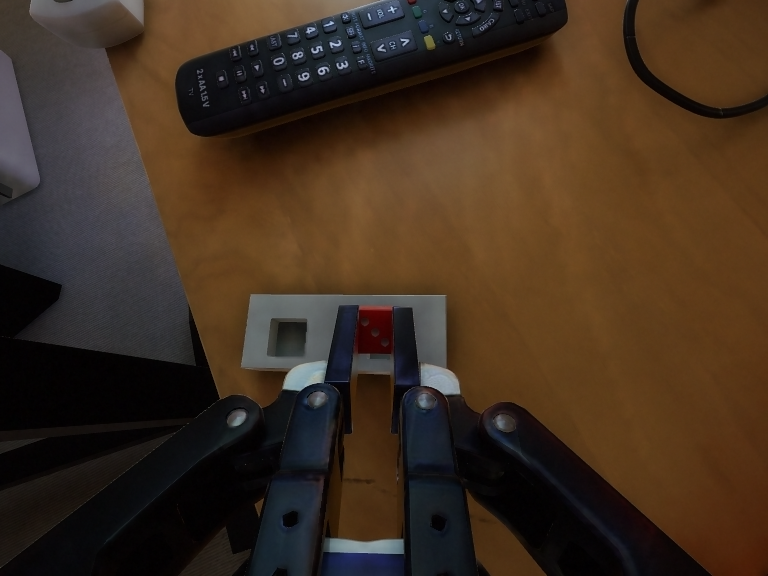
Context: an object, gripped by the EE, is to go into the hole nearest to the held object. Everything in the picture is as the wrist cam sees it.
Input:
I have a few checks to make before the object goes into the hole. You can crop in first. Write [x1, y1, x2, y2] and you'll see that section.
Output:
[340, 280, 440, 380]
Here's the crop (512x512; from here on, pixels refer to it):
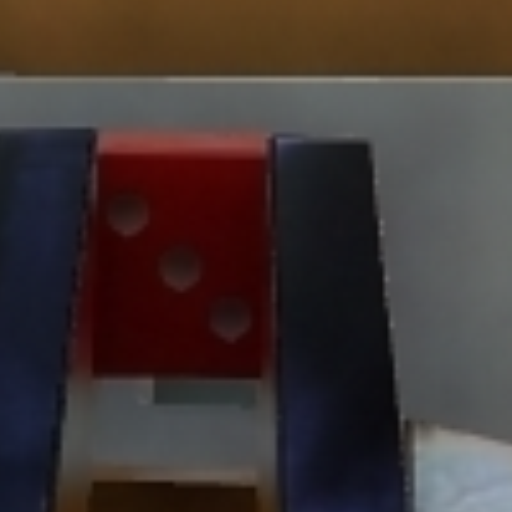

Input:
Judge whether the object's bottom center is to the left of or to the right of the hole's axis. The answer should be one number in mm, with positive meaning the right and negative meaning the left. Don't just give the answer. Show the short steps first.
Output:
Bottom at (185, 237), hole at (240, 302)
Gap along the axis ≈ 20.2 mm
Pushed straight in, it lands at (218, 278)
Its miss has a component of 22.4 px to the left
Scale that way ≈ 11.79 px/mm
Offset = 22.4 / 11.79 = 1.9 mm
So: -1.9

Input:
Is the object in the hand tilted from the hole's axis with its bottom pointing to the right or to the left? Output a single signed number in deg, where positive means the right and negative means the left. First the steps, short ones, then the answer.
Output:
Bottom at (185, 237)
10 mm back along its center line: (181, 254)
If it were straight, that would be at (165, 212)
The difference has a component of 15.3 px to the right
At about 14.21 px/mm, that's 15.3 / 14.21 = 1.1 mm
Its rear end leans asin(1.1 / 10) = 6° that way, so its bottom points to the left
So: -6

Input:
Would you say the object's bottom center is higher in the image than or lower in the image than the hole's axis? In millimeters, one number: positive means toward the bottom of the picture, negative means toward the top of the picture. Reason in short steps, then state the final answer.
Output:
Bottom at (185, 237), hole at (240, 302)
Gap along the axis ≈ 20.2 mm
Pushed straight in, it lands at (218, 278)
Its miss has a component of 24.7 px toward the top of the picture
Scale that way ≈ 11.83 px/mm
Offset = 24.7 / 11.83 = 2.1 mm
So: -2.1

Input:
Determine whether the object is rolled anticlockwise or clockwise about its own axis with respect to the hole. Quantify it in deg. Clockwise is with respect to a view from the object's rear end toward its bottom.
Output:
0 degrees

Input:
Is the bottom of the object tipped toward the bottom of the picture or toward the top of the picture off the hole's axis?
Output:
up

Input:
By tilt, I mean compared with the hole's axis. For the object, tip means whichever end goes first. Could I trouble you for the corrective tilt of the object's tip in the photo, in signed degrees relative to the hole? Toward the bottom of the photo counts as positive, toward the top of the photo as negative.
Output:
+17°

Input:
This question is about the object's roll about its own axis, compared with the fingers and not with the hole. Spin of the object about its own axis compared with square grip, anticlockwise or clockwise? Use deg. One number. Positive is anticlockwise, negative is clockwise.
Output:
+1

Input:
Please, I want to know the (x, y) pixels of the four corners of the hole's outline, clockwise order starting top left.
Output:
(144, 200), (345, 203), (341, 409), (134, 404)

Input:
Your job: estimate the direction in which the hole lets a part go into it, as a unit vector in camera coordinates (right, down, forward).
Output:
[0.12, 0.27, 0.96]

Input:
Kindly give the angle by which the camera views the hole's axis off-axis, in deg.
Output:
10 degrees

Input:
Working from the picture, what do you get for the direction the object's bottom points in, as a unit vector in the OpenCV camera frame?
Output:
[0.01, -0.02, 1.00]

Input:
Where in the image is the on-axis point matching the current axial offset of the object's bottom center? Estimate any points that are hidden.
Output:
(210, 264)
